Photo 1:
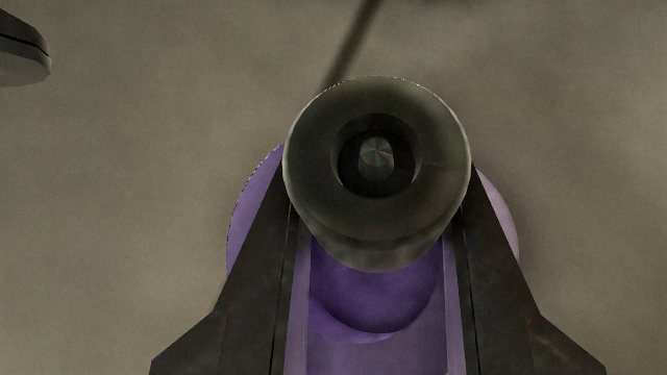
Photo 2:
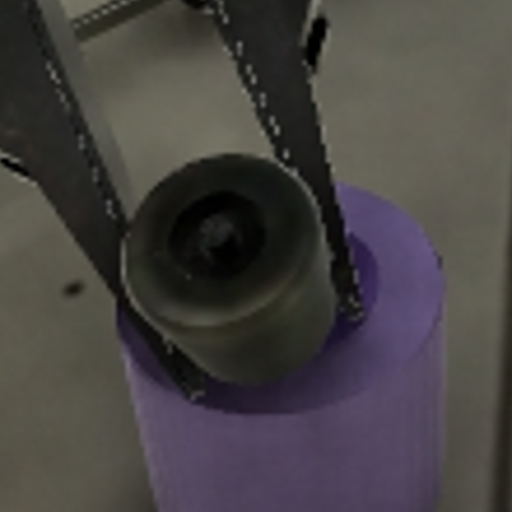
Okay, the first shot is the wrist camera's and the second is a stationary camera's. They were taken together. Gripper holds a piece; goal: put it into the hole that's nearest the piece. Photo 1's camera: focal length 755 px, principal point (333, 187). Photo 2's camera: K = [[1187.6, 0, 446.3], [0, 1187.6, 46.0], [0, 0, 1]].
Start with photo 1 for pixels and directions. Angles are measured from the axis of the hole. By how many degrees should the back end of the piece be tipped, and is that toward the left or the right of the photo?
13.6°, toward the left.
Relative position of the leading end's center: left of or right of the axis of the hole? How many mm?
4 mm right
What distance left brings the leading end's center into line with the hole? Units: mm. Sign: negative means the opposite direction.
4
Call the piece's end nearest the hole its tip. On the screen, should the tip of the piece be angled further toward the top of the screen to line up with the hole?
Yes
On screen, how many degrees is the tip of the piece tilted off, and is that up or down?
15.0°, down
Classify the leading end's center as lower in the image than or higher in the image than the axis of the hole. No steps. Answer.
Higher
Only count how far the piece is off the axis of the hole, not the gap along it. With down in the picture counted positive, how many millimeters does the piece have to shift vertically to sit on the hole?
6 mm
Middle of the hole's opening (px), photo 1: (354, 256)
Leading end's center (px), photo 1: (376, 208)
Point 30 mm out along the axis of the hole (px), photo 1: (270, 260)
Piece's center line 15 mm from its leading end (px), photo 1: (376, 167)
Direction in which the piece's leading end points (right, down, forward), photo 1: [0.06, 0.33, 0.94]
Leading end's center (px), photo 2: (262, 312)
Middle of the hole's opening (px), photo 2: (282, 284)
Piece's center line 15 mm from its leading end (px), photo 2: (227, 252)
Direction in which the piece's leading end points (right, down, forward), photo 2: [0.11, 0.58, 0.80]
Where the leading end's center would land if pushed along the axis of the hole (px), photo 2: (264, 330)
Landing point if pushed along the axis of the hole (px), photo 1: (382, 209)
